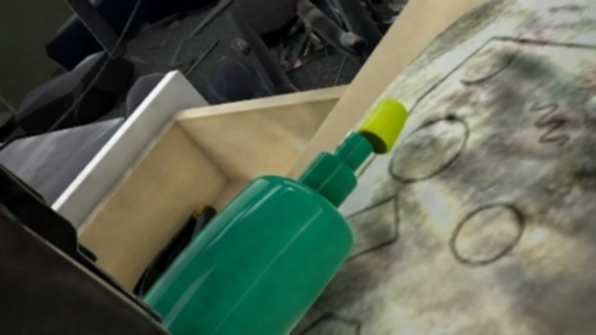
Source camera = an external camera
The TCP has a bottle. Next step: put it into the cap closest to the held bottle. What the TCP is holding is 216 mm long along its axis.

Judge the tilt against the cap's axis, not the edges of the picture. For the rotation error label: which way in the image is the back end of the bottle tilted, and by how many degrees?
Left, 7°
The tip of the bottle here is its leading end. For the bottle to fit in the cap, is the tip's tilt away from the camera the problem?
No
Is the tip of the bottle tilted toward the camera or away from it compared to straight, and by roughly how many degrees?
Toward the camera, 10°
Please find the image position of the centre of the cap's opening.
(372,142)
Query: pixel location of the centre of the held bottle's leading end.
(362,142)
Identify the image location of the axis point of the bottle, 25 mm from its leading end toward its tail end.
(309,202)
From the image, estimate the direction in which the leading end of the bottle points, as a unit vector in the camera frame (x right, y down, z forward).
[0.64, -0.72, 0.27]
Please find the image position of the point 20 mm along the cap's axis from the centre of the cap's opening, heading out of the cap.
(340,192)
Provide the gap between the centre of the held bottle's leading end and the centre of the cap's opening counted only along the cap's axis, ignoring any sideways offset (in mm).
2 mm
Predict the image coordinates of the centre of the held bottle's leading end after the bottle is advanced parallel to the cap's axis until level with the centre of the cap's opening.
(365,136)
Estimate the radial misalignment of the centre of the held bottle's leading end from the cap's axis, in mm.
3 mm
